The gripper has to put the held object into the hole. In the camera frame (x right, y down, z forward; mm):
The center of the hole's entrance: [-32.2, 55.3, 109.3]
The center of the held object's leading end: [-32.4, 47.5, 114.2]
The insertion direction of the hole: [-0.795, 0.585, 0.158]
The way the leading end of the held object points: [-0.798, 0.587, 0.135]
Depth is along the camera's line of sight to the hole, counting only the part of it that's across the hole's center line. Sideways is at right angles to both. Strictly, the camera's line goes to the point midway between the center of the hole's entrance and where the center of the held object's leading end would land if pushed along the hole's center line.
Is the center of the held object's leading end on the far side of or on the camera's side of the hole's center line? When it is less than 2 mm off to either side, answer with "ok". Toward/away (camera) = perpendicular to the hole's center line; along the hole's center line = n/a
Far side
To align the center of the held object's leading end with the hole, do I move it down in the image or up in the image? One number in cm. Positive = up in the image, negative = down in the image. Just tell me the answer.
-0.7
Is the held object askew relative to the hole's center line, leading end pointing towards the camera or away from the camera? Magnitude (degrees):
Towards, 1°
